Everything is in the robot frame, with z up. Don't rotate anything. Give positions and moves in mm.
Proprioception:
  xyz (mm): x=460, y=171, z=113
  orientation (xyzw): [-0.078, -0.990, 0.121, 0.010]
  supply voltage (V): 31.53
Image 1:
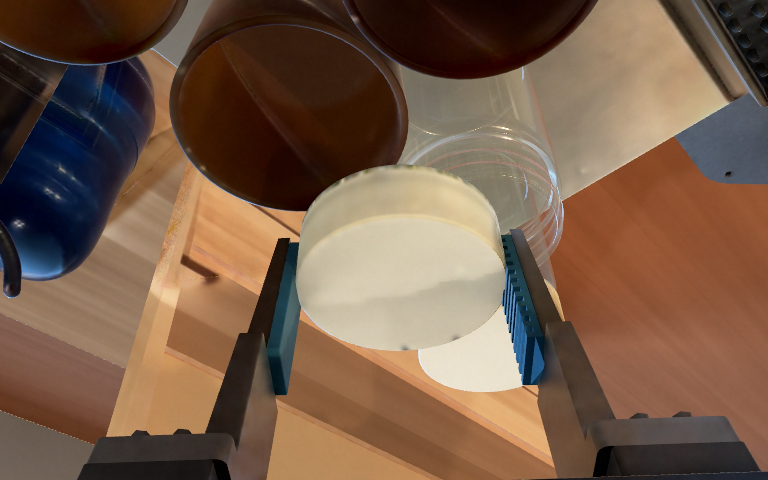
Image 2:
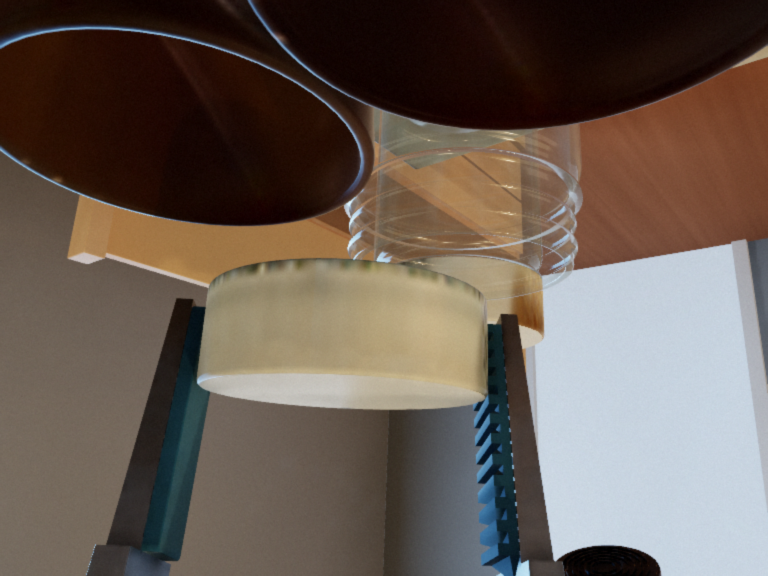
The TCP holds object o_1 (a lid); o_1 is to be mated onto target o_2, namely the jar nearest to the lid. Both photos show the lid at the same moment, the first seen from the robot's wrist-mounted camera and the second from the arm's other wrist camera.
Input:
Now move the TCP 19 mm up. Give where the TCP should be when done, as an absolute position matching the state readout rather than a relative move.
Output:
x=460, y=171, z=132
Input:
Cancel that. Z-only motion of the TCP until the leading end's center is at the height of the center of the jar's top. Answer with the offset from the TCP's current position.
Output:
x=0, y=0, z=-13
